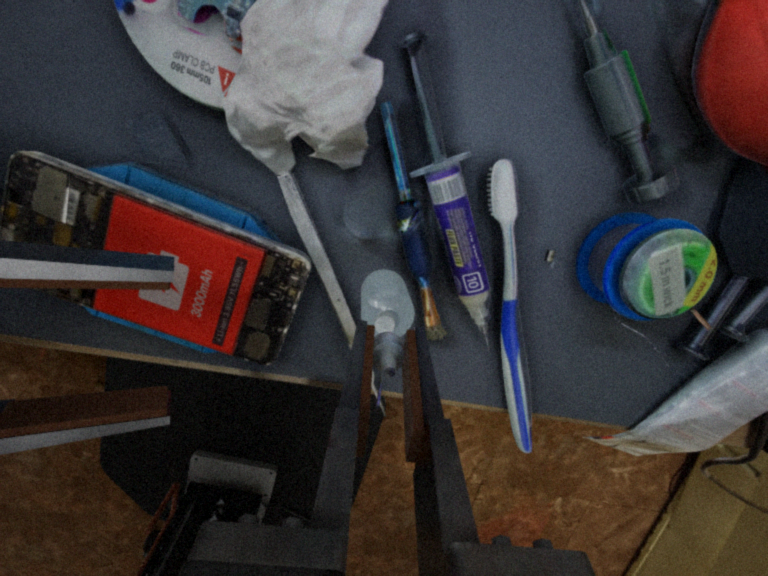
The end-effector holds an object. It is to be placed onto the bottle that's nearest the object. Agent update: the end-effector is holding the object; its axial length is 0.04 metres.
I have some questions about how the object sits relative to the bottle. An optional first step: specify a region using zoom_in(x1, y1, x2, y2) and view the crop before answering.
zoom_in(320, 280, 460, 420)
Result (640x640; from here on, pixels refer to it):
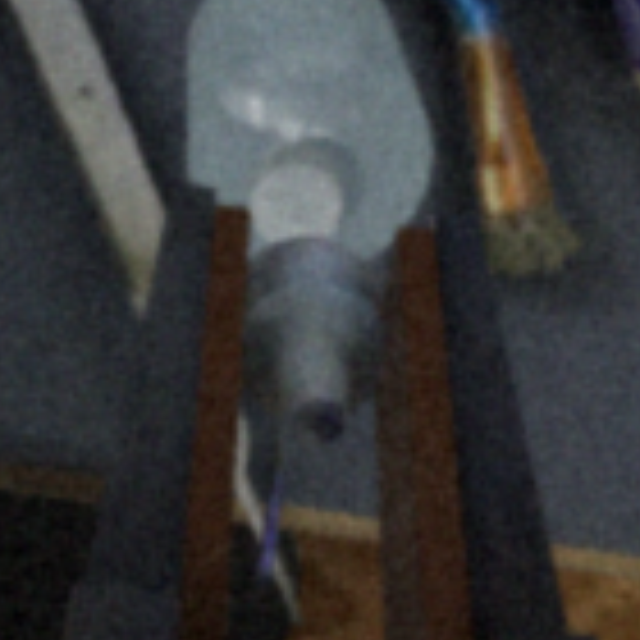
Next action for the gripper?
Move the object 3 mm away from the camera. Then push it straight on.
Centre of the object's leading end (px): [306, 303]
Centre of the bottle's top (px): [295, 207]
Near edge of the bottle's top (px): [290, 164]
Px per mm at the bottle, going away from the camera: 8.8
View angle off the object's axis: 27°
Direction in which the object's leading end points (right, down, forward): [-0.03, -0.31, 0.95]
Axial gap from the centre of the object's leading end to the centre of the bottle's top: 27 mm
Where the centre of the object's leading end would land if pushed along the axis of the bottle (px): [292, 178]
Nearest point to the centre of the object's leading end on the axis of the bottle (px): [310, 336]
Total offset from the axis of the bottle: 3 mm
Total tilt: 1°
